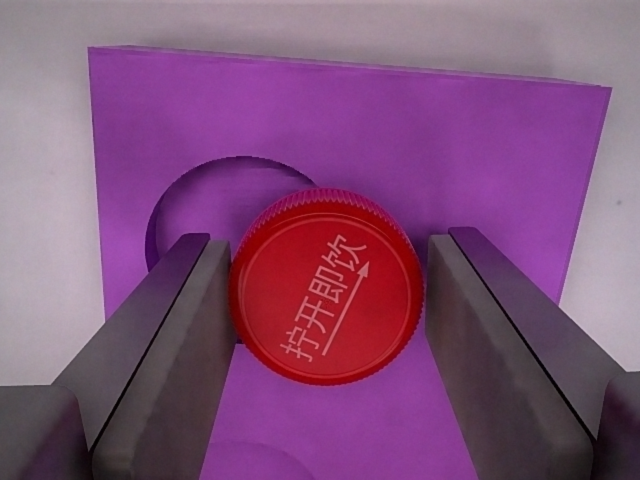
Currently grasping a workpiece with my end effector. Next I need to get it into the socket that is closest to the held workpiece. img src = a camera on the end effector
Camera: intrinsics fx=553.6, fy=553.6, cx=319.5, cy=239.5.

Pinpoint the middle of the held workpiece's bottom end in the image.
[324, 275]
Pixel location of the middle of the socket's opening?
[247, 256]
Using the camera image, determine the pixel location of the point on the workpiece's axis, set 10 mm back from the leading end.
[325, 294]
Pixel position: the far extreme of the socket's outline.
[242, 344]
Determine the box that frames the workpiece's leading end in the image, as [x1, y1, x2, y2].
[236, 187, 413, 356]
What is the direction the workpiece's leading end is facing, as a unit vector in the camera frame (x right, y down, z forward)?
[-0.01, -0.24, 0.97]
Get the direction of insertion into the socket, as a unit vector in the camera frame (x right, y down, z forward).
[-0.03, -0.34, 0.94]
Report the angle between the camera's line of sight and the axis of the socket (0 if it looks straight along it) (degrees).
22 degrees
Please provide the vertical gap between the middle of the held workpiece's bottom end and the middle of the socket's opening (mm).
5.1 mm
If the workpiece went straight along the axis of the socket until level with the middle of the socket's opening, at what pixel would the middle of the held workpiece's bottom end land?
[323, 263]
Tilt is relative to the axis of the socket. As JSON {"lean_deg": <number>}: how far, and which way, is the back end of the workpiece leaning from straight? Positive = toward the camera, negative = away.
{"lean_deg": 6}
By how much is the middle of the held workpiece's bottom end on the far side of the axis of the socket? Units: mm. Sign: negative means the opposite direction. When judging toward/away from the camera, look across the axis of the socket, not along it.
0.3
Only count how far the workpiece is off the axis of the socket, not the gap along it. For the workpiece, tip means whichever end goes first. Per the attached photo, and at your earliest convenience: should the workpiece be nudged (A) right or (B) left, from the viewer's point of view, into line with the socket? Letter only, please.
B
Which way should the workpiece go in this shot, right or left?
It should go left.
